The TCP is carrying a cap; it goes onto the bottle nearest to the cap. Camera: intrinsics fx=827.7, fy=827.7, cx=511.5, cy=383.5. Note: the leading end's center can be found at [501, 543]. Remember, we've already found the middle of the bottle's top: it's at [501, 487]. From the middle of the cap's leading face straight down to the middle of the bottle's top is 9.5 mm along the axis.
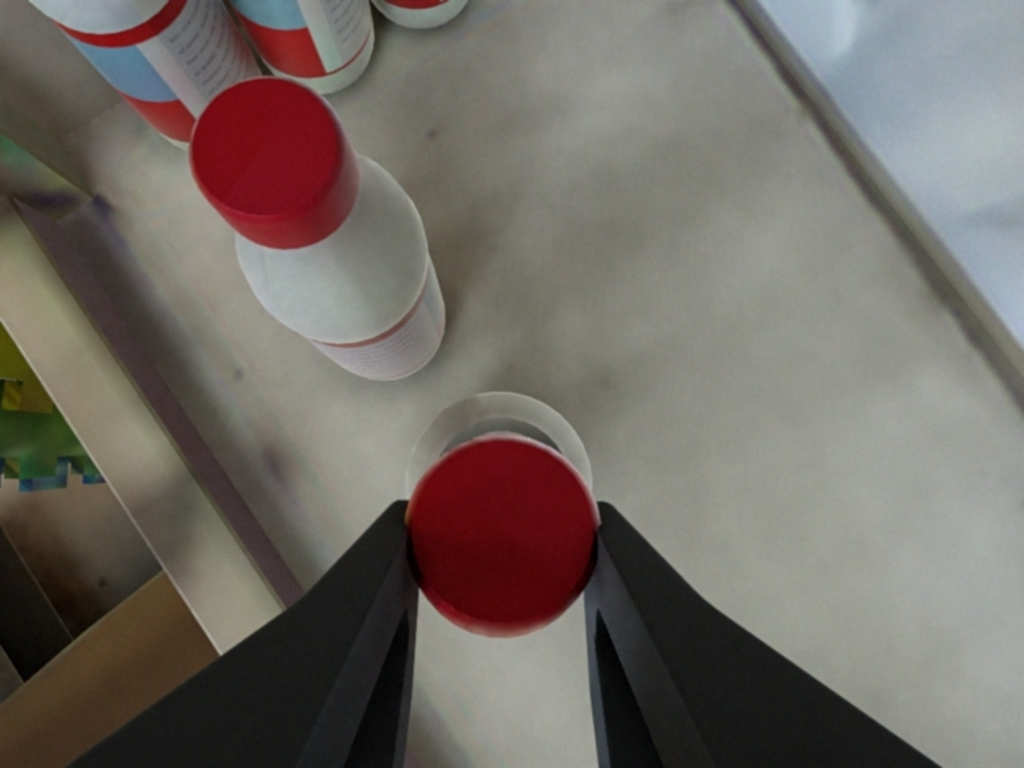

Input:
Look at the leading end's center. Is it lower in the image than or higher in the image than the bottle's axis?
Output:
lower
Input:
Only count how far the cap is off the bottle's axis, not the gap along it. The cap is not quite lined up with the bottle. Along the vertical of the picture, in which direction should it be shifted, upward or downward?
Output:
Upward
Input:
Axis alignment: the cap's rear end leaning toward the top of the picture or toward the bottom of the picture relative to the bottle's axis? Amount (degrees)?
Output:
11.8° up
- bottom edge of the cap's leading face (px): [501, 638]
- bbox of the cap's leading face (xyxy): [411, 455, 592, 638]
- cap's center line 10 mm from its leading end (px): [502, 533]
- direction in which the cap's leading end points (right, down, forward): [-0.02, 0.31, 0.95]
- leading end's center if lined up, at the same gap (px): [502, 488]
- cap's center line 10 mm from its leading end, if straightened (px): [502, 549]
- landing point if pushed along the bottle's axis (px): [501, 538]
